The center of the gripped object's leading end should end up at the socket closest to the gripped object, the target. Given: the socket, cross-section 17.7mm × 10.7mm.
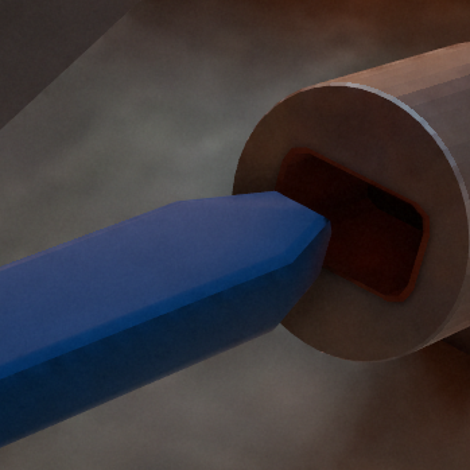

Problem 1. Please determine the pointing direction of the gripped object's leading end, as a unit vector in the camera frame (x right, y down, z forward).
[0.53, -0.18, 0.83]
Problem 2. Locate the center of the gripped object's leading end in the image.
[295, 237]
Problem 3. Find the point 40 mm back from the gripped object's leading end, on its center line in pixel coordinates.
[60, 331]
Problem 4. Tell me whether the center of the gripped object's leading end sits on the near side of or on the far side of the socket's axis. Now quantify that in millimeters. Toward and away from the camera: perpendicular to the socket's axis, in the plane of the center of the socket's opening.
far side, 5 mm
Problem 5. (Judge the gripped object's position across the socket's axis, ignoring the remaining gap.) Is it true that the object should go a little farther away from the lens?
No
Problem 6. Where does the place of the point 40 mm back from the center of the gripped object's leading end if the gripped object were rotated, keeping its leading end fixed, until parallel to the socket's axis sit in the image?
[59, 323]
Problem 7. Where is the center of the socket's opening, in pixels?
[347, 224]
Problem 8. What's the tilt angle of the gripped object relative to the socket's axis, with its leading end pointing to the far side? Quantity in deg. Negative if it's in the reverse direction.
0
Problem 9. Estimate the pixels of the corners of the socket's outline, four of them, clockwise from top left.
[292, 145], [429, 213], [402, 304], [268, 234]
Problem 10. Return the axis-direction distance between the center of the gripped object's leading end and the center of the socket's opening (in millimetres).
3 mm
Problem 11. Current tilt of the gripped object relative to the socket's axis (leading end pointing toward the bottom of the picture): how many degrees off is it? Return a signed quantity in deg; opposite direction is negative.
-1
